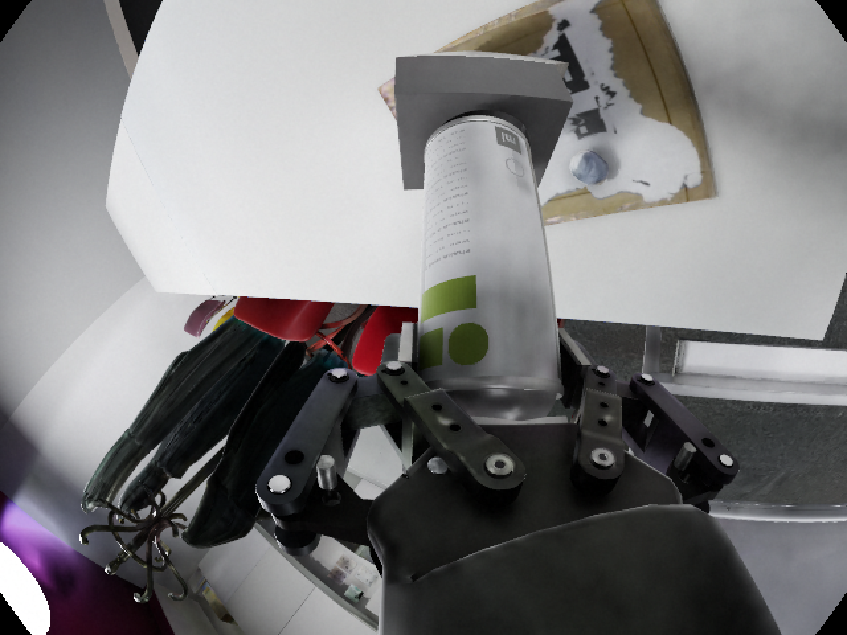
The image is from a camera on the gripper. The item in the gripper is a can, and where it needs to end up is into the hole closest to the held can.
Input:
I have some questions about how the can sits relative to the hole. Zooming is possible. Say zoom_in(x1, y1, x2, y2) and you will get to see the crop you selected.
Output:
zoom_in(200, 20, 700, 520)
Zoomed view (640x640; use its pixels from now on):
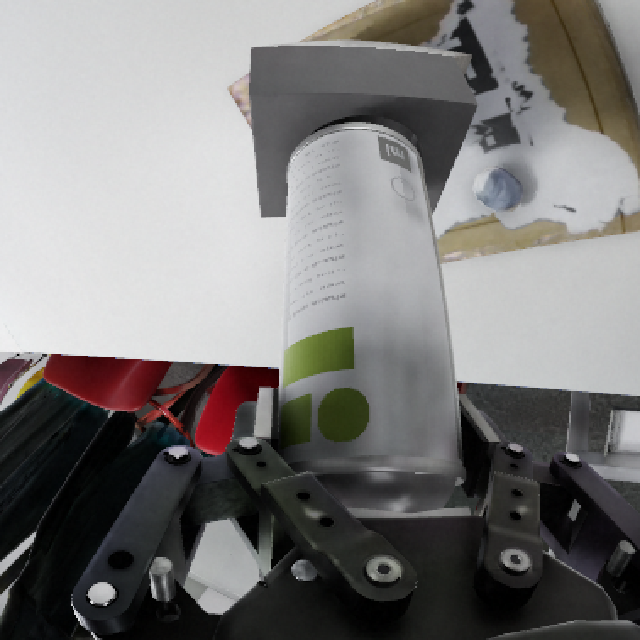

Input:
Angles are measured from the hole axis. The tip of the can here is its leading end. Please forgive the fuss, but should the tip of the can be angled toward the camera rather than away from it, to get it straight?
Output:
Yes

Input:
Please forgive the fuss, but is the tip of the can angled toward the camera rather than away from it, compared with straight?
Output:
No

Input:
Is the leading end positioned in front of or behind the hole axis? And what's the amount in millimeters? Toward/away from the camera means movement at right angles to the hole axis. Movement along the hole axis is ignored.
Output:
8.1 mm in front

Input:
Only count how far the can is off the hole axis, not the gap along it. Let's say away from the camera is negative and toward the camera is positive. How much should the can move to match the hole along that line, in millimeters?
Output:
-8.1 mm

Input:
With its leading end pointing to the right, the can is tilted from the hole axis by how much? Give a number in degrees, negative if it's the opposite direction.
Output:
2.9

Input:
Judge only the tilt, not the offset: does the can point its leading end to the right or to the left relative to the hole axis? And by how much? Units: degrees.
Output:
2.9 degrees right

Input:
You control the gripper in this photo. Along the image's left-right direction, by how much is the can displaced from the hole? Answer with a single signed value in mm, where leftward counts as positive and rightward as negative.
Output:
+3.3 mm

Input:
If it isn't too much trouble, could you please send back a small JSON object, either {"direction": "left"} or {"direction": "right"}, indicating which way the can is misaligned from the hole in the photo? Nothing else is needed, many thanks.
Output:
{"direction": "left"}
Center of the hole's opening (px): (359, 163)
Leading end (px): (355, 175)
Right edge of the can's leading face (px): (423, 169)
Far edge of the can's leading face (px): (362, 218)
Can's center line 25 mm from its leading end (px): (358, 212)
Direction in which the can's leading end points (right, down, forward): [0.04, -0.94, 0.35]
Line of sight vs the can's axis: 43.3 degrees
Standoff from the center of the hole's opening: 15.7 mm
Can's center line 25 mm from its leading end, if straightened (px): (361, 214)
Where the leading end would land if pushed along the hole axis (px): (351, 153)
